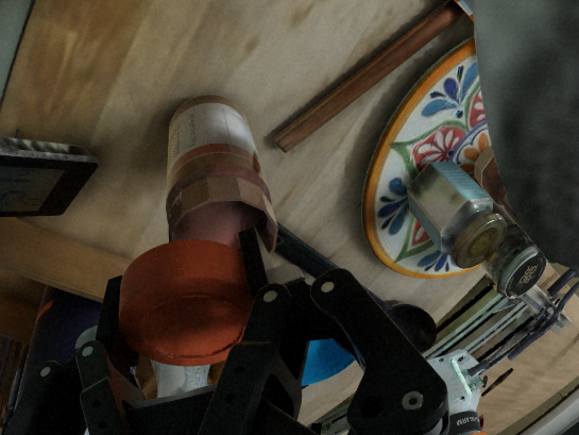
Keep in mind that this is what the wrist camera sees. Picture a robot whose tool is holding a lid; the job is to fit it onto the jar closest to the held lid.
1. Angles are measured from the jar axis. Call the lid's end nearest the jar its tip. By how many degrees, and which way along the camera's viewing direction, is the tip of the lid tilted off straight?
3° away from the camera

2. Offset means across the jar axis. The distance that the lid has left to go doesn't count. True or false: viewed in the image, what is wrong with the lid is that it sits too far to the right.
False

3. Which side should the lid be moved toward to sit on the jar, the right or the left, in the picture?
right

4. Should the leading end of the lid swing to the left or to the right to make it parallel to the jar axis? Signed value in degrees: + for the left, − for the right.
-1
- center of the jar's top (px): [223, 241]
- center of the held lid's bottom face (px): [190, 291]
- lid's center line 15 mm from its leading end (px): [192, 318]
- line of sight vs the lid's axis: 46°
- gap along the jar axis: 27.3 mm
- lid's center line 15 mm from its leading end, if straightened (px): [192, 320]
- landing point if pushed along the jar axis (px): [188, 247]
